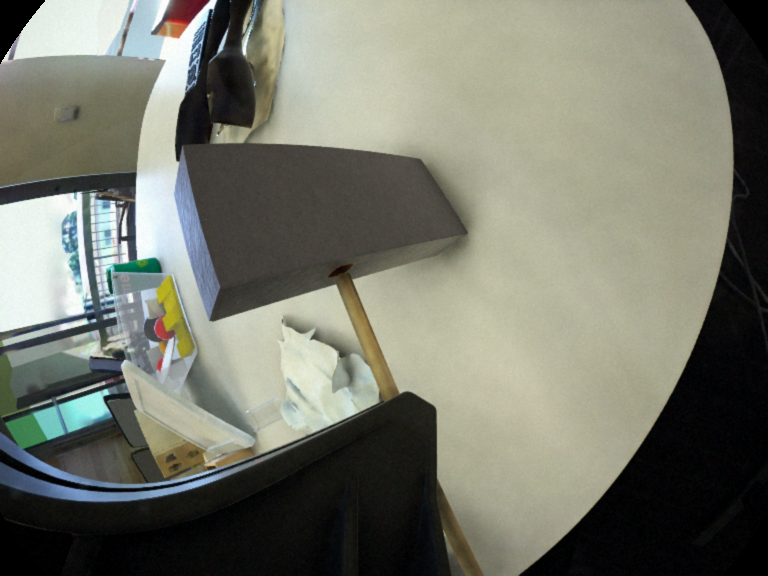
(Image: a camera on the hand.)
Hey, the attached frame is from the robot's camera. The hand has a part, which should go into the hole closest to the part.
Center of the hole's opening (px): [340, 270]
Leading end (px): [341, 276]
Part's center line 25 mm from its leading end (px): [372, 350]
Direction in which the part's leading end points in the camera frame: [-0.39, -0.87, 0.31]
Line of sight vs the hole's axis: 75°
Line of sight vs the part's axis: 67°
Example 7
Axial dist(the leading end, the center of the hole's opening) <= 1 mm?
Yes
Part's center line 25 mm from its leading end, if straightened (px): [379, 348]
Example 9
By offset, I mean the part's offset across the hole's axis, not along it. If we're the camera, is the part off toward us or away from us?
away from us
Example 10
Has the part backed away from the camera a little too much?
Yes
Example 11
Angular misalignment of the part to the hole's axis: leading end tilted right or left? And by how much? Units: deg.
5° right
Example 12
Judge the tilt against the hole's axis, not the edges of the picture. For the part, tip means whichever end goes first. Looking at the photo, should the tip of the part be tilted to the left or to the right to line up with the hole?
To the left.
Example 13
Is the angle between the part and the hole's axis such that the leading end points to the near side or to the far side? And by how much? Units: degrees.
9° to the far side
